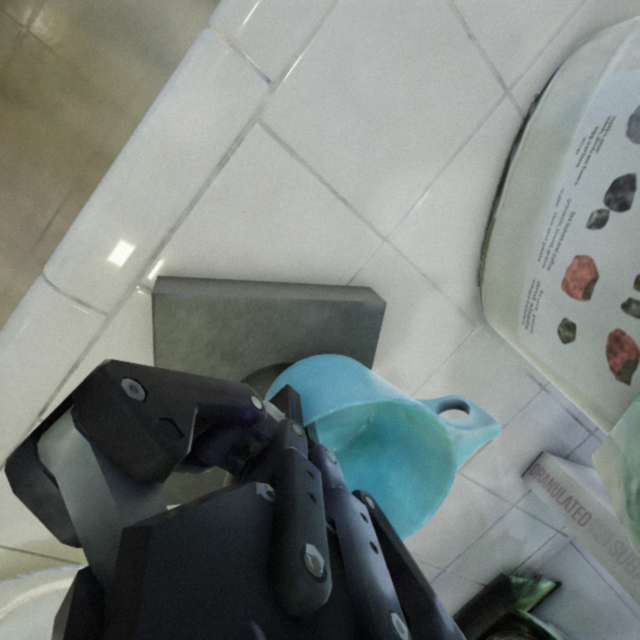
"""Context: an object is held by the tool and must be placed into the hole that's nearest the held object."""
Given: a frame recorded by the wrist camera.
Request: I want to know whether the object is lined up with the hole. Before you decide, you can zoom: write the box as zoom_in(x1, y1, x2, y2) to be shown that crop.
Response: zoom_in(60, 220, 420, 580)
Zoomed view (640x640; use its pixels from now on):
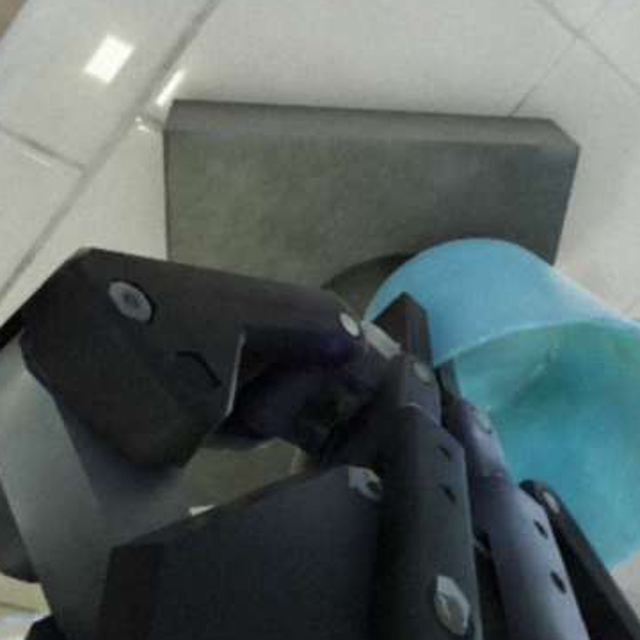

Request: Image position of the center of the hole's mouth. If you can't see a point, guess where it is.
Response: [396, 345]

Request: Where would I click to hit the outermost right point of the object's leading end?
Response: [555, 290]

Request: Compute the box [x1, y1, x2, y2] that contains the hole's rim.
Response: [287, 253, 496, 425]

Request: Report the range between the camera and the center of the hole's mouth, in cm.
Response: 26.0 cm

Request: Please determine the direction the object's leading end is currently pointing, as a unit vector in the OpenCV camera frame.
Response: [-0.26, -0.42, 0.87]

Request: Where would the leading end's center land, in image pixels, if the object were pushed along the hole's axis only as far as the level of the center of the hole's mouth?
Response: [445, 285]

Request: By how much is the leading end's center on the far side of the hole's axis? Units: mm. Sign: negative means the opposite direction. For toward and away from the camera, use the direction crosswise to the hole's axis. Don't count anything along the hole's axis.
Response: -18

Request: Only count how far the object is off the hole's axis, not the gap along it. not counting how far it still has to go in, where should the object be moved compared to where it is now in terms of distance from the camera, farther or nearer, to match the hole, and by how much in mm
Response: farther, 18 mm

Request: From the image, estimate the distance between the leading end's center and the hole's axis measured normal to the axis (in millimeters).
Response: 30 mm
